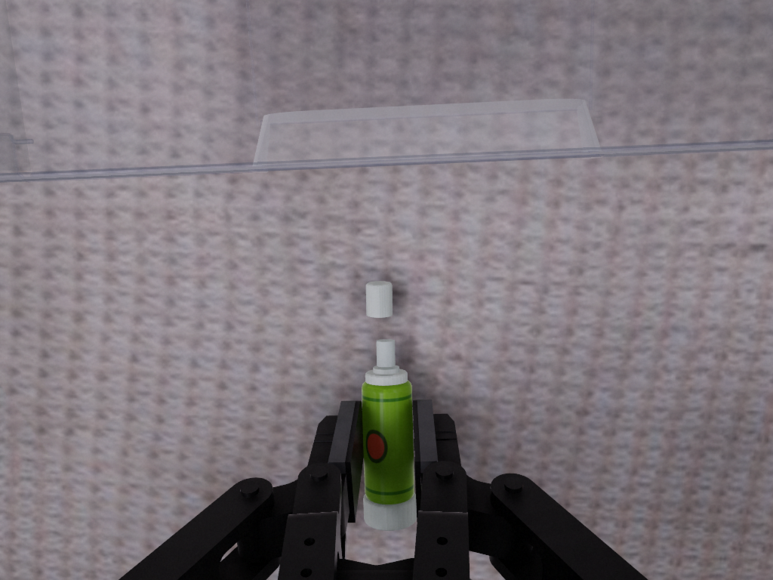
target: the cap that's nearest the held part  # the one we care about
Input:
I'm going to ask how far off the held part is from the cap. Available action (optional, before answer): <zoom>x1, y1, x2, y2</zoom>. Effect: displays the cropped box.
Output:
<zoom>310, 280, 480, 450</zoom>
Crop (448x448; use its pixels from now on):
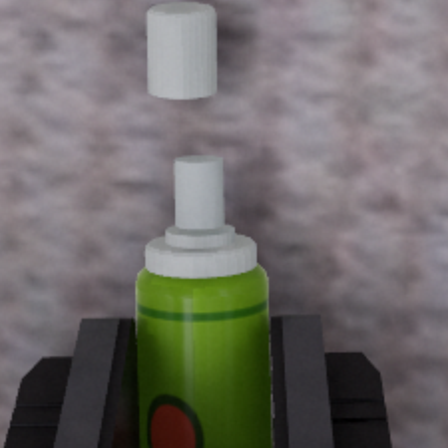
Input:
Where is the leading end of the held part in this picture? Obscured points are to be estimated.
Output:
(198,158)
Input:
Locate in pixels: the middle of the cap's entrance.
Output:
(182,90)
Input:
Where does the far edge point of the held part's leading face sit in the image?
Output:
(198,155)
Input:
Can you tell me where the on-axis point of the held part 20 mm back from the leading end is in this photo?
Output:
(202,308)
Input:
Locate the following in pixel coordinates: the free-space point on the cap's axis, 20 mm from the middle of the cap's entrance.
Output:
(185,234)
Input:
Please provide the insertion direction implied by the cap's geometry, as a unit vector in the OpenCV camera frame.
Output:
[-0.02, -0.98, -0.19]
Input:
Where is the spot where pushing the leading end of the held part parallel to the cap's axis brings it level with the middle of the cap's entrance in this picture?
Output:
(197,98)
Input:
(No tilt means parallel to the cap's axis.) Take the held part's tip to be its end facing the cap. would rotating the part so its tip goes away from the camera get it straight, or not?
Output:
no
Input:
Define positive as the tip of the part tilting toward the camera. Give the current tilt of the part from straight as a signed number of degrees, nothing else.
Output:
-7
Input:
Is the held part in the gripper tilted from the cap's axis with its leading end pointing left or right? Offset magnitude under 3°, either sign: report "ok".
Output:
ok
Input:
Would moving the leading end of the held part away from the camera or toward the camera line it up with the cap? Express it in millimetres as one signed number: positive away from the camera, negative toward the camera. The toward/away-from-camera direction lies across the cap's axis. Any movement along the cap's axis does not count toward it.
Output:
5
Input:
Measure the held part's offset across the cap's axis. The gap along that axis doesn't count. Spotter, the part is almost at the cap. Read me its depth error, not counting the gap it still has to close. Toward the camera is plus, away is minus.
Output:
+5 mm
